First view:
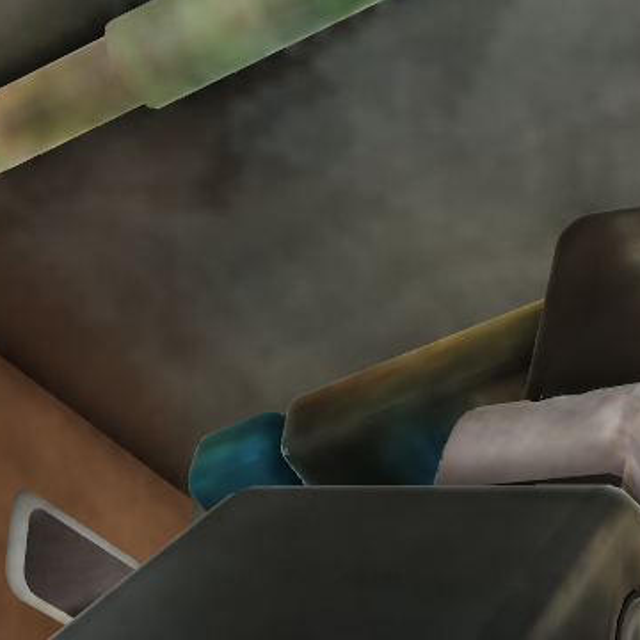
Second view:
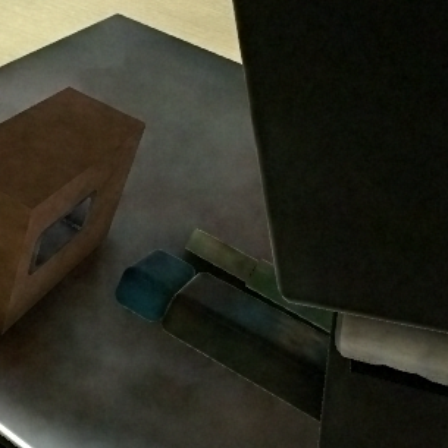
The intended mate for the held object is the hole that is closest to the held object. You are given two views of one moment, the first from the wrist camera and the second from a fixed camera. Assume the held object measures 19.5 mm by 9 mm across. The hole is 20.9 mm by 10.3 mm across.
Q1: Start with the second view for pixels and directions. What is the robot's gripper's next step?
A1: Roll the held object 16° counterclockwise, as seen from its back end. Then guide it straight in.

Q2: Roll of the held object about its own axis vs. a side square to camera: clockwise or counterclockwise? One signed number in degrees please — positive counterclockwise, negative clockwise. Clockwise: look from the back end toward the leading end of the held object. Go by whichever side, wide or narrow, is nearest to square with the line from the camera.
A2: 24

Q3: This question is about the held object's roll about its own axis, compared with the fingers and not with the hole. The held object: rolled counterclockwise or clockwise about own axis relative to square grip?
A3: Clockwise
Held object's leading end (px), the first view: (233, 522)
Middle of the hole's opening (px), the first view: (92, 584)
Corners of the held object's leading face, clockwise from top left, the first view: (191, 433), (285, 550), (275, 609), (174, 489)
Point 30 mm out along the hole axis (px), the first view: (336, 480)
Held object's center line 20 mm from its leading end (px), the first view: (402, 457)
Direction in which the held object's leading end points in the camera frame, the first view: [-0.91, 0.37, 0.17]
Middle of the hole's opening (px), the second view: (63, 231)
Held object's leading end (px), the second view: (133, 271)
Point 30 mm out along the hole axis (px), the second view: (183, 301)
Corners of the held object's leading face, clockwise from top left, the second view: (123, 265), (155, 244), (141, 275), (108, 300)
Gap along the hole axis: 18 mm
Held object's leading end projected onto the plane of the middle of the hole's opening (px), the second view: (64, 230)
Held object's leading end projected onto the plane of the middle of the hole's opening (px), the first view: (91, 583)

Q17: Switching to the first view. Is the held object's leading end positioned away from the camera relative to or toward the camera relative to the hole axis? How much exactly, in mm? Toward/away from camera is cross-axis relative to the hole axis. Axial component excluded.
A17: 0 mm

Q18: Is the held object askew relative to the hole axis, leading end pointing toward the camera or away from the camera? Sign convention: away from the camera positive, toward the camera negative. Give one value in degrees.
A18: 1
